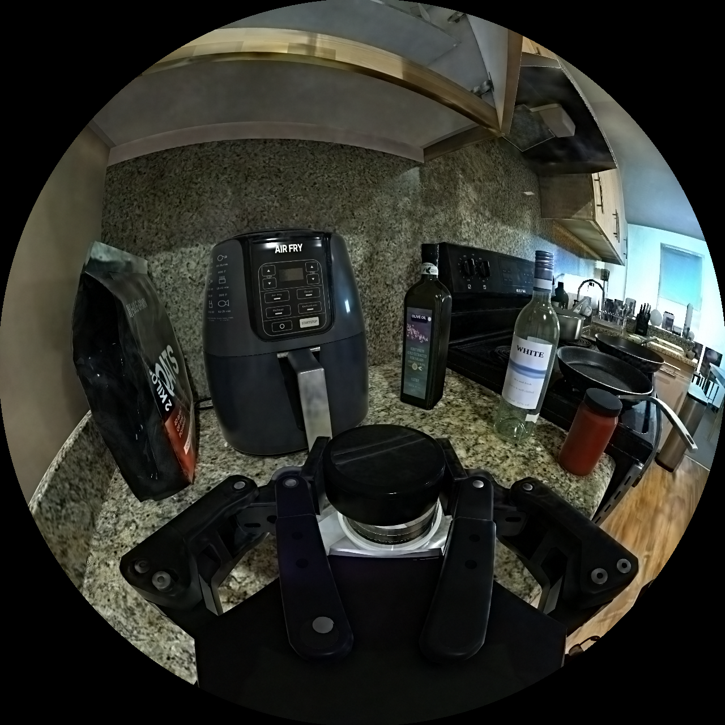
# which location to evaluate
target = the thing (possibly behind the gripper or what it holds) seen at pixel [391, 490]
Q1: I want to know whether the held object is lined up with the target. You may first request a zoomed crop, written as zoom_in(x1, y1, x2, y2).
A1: zoom_in(280, 430, 490, 640)
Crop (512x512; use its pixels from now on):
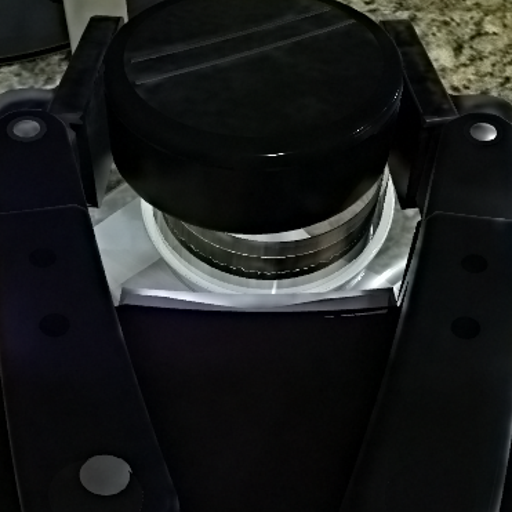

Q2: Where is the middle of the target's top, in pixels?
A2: (272, 147)

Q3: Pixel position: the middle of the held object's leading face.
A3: (250, 131)

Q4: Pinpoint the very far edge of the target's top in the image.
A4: (277, 67)

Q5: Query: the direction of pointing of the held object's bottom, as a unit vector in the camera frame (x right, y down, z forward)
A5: [0.01, 0.97, 0.24]

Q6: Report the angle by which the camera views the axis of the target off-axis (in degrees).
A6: 39

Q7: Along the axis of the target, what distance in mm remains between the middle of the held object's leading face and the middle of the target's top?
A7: 5.4 mm

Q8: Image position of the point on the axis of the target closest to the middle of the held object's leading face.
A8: (274, 130)

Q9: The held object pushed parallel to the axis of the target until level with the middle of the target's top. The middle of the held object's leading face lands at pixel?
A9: (249, 148)

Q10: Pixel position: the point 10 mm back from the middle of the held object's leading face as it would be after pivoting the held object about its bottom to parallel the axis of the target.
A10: (252, 97)

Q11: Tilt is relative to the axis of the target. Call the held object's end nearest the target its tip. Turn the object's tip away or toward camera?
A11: away

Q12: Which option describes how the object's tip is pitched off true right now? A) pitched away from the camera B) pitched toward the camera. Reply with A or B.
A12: B

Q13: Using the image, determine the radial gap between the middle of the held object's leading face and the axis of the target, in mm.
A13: 4.7
